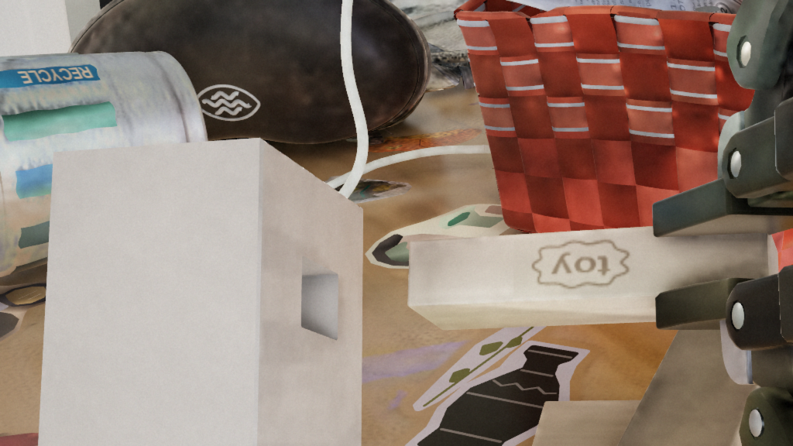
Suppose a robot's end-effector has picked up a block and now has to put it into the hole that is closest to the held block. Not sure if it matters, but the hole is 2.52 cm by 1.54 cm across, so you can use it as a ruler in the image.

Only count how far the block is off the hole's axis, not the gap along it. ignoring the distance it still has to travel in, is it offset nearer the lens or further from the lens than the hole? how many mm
further from the lens, 6.2 mm
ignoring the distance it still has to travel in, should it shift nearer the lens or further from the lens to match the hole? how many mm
nearer the lens, 6.2 mm
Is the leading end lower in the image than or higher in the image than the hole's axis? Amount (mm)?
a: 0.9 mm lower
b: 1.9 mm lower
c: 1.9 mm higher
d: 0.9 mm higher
c
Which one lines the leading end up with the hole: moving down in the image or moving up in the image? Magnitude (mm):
1.9 mm down
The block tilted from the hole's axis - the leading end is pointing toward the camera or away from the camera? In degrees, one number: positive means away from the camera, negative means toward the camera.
+4
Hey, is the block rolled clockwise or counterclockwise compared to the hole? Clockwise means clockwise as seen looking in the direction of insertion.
Clockwise
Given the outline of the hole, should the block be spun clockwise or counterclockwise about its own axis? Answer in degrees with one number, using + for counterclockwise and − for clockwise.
+5
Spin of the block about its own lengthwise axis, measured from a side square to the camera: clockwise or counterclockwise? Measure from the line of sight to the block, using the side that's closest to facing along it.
Clockwise
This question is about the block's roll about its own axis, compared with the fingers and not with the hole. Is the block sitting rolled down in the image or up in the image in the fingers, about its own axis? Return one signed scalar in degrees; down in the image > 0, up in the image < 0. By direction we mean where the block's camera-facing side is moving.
-9
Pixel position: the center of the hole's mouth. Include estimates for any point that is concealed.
[320, 299]
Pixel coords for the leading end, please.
[425, 286]
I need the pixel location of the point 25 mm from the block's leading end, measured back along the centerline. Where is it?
[535, 281]
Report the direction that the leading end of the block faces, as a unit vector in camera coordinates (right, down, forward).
[-0.94, 0.06, 0.33]
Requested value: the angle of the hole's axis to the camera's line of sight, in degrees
72
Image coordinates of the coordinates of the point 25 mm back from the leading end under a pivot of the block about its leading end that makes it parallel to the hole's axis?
[537, 282]
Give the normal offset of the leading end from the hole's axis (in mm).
6.5
